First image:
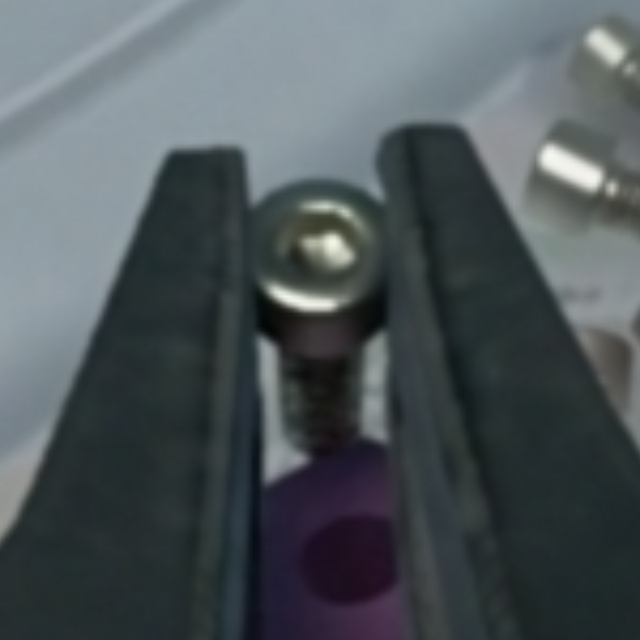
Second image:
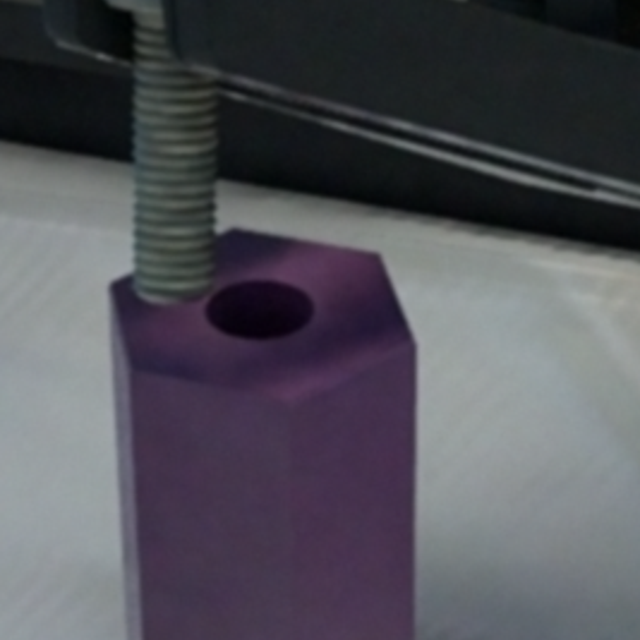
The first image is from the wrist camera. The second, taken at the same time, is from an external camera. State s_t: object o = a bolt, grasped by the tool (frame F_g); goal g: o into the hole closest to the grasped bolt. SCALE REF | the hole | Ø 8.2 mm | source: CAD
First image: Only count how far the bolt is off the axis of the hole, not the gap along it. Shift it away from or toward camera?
Toward

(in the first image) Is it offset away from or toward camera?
Away

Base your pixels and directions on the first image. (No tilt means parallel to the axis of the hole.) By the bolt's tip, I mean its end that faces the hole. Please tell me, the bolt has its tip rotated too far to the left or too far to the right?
Too far to the left.

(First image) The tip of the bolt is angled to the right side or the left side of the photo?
It is angled to the left side.

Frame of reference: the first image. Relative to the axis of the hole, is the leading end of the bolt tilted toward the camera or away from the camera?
away

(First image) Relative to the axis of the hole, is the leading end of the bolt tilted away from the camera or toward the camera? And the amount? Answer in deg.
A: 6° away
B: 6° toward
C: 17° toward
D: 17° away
D
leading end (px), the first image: x=322, y=425
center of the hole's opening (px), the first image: x=354, y=558
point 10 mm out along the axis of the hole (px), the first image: x=320, y=482
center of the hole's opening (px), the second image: x=259, y=309
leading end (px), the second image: x=174, y=296
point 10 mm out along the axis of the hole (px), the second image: x=256, y=193
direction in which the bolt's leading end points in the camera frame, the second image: [-0.01, 0.99, 0.17]
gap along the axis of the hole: 5.4 mm
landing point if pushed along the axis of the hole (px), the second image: x=176, y=360
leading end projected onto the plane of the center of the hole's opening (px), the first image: x=339, y=467

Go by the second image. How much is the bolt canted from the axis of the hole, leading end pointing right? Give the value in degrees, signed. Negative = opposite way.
-2

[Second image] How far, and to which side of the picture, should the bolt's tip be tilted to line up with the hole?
2° to the right
